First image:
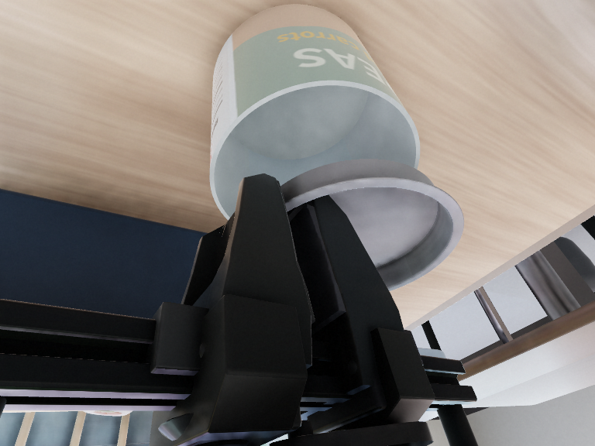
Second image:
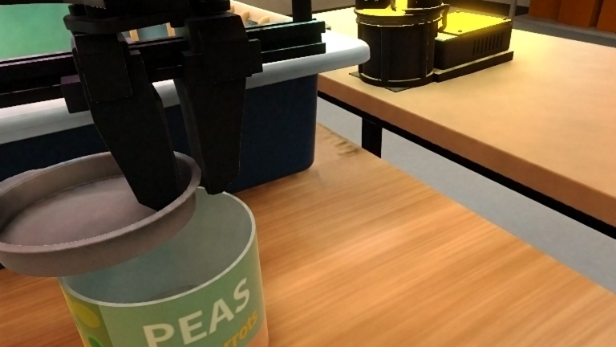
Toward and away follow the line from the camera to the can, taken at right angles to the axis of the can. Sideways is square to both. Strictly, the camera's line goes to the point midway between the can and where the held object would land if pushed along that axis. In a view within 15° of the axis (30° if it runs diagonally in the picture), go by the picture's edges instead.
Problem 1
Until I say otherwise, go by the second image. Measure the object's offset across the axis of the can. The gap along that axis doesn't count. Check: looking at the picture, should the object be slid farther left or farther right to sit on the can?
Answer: Farther right

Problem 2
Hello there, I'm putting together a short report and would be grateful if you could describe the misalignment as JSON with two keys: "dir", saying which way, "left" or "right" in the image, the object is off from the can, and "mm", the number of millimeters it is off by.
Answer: {"dir": "left", "mm": 15}

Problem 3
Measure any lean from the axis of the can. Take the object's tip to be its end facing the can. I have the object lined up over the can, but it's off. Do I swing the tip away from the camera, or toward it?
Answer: Away from the camera.
